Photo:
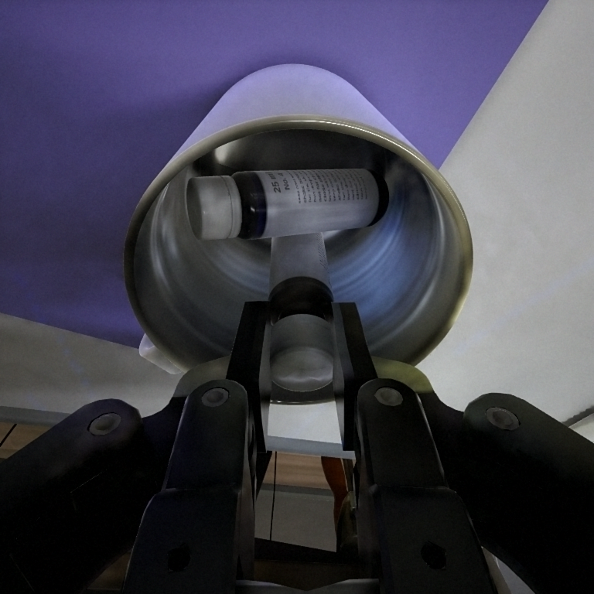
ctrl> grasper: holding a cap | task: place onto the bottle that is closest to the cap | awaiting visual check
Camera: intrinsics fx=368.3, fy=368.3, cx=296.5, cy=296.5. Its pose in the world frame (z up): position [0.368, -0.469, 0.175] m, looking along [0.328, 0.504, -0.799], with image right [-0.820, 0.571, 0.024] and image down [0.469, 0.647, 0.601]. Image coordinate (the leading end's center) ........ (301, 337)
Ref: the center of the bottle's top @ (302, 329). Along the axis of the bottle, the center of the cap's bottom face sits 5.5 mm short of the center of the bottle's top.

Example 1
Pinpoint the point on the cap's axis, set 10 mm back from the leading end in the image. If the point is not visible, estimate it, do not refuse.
(302, 362)

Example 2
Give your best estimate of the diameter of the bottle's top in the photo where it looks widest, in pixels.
48 px

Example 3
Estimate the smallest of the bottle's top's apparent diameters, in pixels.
36 px

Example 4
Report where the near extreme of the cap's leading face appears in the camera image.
(300, 313)

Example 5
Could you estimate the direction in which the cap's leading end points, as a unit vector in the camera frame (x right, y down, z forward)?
[0.00, -0.65, 0.76]

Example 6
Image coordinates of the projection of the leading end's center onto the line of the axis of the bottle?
(302, 341)

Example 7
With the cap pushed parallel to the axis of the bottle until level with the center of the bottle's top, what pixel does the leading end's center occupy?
(301, 326)

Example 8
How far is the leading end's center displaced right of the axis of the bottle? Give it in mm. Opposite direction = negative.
0

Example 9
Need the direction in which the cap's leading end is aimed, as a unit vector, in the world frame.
[-0.05, -0.04, -1.00]

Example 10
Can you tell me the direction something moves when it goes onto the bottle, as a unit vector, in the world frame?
[0.00, 0.00, -1.00]

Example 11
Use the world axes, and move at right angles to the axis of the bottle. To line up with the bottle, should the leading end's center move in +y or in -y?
+y

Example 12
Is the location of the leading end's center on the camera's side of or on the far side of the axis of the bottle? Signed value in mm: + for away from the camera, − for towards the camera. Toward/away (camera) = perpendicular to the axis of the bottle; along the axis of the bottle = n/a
-2
